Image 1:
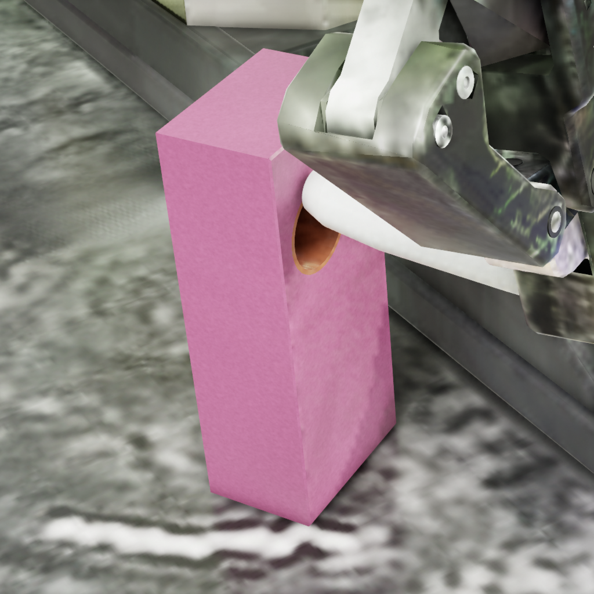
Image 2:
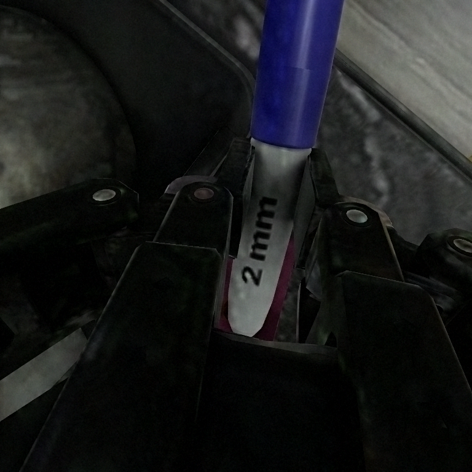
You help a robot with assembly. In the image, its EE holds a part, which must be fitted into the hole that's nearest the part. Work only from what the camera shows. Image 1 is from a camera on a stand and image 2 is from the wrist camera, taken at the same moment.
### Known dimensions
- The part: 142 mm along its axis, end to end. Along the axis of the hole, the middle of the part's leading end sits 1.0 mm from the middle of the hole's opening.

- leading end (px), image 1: (312, 188)
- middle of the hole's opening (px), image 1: (318, 226)
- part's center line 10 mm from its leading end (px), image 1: (350, 199)
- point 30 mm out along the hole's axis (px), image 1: (432, 254)
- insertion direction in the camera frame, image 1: [-0.85, -0.23, 0.47]
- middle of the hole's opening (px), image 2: (245, 311)
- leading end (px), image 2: (243, 329)
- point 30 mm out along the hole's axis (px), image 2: (253, 261)
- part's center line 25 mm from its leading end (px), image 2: (251, 285)
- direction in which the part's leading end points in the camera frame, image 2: [-0.12, 0.87, 0.48]
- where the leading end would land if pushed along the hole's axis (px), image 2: (243, 331)
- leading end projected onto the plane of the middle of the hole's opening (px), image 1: (308, 187)

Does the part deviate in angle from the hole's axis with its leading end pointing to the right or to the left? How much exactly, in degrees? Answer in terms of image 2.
0 degrees

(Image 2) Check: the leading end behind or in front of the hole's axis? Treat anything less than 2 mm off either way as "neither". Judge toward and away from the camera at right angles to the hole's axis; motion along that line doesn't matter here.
in front

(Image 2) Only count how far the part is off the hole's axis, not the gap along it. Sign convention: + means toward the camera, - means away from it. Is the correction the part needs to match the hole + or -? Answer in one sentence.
The correction is -.

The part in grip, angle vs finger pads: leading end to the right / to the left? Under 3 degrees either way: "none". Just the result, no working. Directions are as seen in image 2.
none

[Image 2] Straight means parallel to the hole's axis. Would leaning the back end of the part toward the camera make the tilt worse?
No

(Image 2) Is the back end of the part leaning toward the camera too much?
No
